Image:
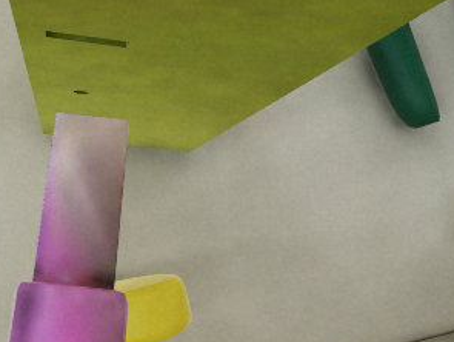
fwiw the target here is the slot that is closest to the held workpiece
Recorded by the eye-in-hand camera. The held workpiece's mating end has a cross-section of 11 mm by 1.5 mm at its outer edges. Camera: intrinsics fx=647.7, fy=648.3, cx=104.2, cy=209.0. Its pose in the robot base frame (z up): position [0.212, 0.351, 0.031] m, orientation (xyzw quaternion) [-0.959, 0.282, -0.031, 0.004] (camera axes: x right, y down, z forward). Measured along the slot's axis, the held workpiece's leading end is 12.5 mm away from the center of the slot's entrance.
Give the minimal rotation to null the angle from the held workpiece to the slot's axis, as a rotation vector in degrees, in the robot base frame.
[16, -13, 0]

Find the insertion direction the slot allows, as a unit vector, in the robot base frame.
[0.64, 0.77, 0.00]

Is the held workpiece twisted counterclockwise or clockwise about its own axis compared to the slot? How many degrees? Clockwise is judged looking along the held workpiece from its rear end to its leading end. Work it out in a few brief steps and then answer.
Across its leading end, its midline runs from (56, 114) to (129, 122)
Matched to the slot, that would run from (56, 113) to (129, 122)
So it's rolled about 2° counterclockwise
So: Counterclockwise, 2 degrees

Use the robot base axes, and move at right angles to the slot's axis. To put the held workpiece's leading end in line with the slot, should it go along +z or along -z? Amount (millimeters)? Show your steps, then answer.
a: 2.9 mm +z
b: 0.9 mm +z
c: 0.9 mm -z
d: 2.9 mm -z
Move right ≈ -2.3 mm, along [0.77, -0.64, 0.01]
Move to the far side ≈ 2.9 mm, along [0.01, 0.00, -1.00]
z: -2.3 × 0.01 + 2.9 × -1.0 = -2.9 mm
So: d

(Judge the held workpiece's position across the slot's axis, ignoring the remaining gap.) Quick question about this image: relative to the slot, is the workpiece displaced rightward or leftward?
It's displaced rightward.

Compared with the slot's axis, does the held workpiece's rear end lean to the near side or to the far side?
Near side

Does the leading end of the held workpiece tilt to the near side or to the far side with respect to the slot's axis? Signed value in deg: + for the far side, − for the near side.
21

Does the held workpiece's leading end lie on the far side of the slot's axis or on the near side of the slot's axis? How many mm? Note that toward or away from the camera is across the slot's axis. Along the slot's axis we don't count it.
Near side, 2.9 mm

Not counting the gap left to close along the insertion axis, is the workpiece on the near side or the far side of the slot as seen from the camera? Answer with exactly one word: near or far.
near
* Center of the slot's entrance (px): (86, 39)
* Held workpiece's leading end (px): (92, 118)
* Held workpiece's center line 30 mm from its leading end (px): (69, 314)
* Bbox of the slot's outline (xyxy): [45, 30, 128, 47]
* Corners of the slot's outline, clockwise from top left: (45, 30), (128, 41), (126, 47), (45, 36)
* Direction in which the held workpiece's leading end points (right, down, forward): [0.09, -0.92, 0.38]
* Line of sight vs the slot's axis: 74 degrees
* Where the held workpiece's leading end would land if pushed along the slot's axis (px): (102, 35)
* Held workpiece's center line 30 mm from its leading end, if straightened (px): (68, 318)
